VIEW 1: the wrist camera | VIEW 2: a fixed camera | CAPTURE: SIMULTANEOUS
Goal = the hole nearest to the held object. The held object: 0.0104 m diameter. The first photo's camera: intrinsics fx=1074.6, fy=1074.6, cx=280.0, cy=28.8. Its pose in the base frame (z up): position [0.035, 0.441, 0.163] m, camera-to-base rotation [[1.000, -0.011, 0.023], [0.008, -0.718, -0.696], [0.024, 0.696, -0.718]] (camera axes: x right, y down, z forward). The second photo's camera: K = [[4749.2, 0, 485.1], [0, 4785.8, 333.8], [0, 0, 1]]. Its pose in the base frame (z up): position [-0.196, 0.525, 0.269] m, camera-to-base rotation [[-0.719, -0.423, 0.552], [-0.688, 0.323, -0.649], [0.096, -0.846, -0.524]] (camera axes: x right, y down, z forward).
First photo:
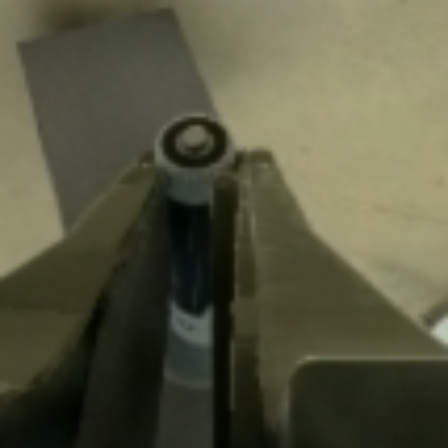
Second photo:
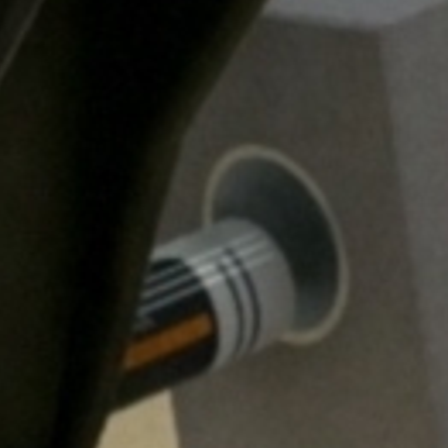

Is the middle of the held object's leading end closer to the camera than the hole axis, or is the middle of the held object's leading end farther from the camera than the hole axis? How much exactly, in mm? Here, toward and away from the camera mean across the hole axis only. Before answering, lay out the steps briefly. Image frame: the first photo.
The first photo: leading end at (205,317), hole at (201,338)
The second photo: leading end at (254,278), hole at (274,244)
Let g be the gap along the axis, d the offset away from the first photo's camera, and s the offset to the right in the first photo
s ≈ 0.8 mm
In the first photo it looks 3.1 mm out along the axis: 0.5 g + 0.87 d = 3.1
In the second photo it looks 2.5 mm out along the axis: 0.78 g + 0.36 d + 0.51 s = 2.5
Solving: g = 1.4 mm, d = 2.8 mm
Answer: farther, 2.8 mm
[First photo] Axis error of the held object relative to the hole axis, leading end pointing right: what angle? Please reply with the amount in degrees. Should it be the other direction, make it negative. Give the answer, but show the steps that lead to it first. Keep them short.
Leading end at (205,317)
30 mm back along its center line: (198,200)
If it were straight, that would be at (196,200)
The difference has a component of 1.6 px right
At about 7.34 px/mm, that's 1.6 / 7.34 = 0.2 mm
Its rear end leans asin(0.2 / 30) = 0° that way
Answer: 0
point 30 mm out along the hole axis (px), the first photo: (192,224)
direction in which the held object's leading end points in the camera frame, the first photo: [-0.01, 0.72, 0.69]
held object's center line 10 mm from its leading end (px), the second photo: (161,319)
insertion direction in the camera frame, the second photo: [0.69, -0.32, 0.65]
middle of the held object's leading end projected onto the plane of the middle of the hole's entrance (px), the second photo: (267,272)
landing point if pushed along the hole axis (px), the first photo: (206,322)
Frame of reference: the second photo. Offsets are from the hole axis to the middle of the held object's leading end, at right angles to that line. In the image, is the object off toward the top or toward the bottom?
Bottom
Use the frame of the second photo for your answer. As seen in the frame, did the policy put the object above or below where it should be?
Below
